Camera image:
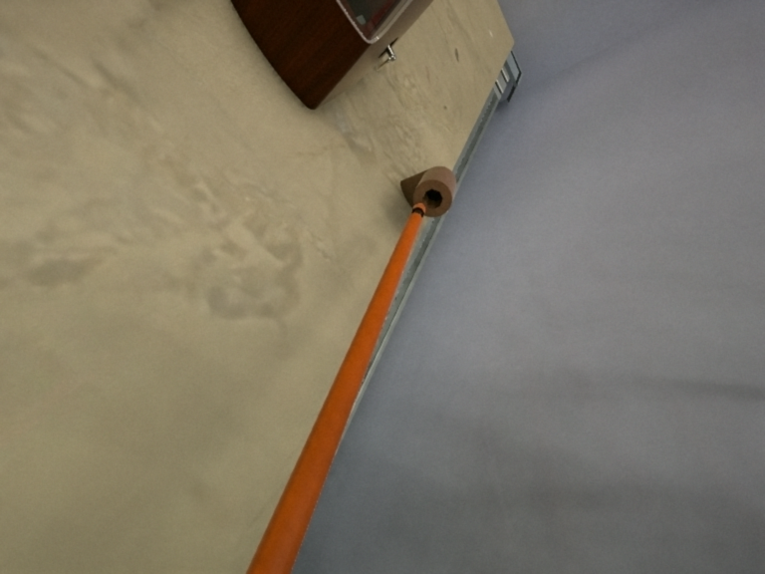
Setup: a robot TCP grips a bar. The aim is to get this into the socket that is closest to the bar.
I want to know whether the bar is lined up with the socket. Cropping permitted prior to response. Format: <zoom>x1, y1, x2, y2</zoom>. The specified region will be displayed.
<zoom>370, 150, 470, 250</zoom>
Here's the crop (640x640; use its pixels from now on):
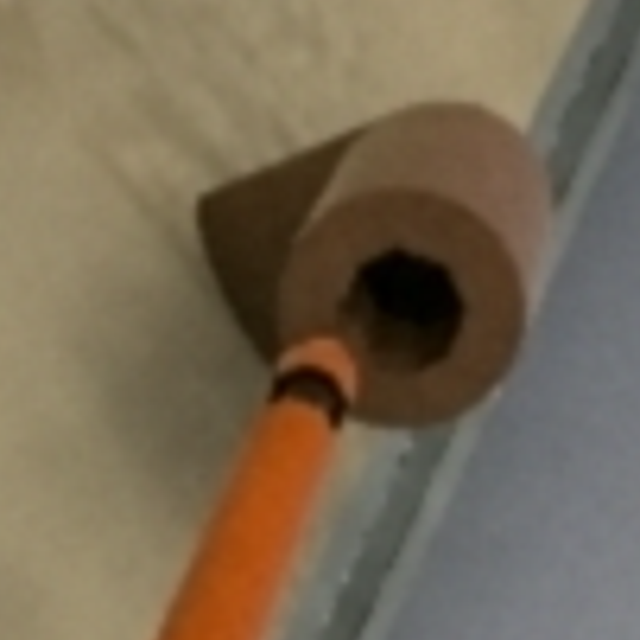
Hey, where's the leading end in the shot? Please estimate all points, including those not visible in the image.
(328, 354)
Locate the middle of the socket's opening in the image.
(399, 313)
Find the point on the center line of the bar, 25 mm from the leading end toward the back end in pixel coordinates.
(291, 444)
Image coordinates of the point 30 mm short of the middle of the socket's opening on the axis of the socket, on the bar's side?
(359, 409)
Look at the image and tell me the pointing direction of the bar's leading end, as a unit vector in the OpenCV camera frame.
[0.25, -0.57, 0.78]
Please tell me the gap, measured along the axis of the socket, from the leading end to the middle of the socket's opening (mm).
11
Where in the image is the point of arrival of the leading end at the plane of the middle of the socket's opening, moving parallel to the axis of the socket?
(343, 322)
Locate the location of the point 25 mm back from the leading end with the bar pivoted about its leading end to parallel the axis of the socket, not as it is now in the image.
(288, 438)
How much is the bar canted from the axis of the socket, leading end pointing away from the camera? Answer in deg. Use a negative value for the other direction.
-1
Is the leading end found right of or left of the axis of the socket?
Left
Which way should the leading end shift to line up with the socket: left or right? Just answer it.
Right
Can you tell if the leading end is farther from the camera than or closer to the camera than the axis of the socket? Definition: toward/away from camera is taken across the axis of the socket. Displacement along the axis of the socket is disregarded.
Farther
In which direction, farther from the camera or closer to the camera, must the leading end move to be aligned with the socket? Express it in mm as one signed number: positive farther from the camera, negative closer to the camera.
-4
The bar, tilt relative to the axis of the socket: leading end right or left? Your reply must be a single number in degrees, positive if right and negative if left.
-1
